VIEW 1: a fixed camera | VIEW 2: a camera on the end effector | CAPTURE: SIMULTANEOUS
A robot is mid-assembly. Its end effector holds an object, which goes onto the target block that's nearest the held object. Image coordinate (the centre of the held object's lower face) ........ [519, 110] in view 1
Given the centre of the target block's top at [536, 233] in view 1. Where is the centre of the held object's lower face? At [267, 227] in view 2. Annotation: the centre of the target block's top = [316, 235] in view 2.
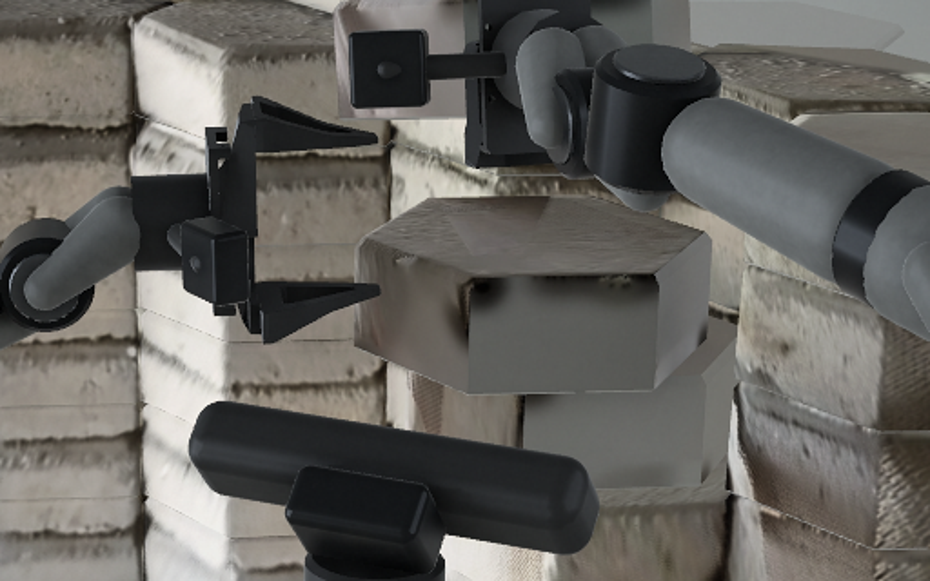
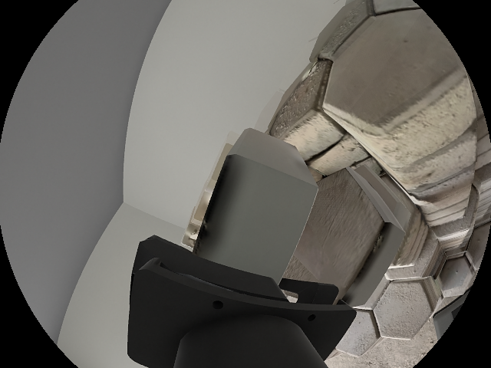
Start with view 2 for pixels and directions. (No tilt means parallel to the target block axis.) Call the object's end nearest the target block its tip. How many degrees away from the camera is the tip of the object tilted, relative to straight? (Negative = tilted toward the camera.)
-12°
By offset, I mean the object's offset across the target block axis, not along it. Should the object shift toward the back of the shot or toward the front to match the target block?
Toward the front
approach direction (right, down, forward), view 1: [-0.03, 0.96, 0.28]
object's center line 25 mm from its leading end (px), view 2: [249, 221]
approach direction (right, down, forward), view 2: [0.89, 0.38, 0.26]
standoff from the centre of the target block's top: 77.3 mm
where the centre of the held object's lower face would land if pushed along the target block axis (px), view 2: [309, 240]
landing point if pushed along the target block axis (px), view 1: [514, 230]
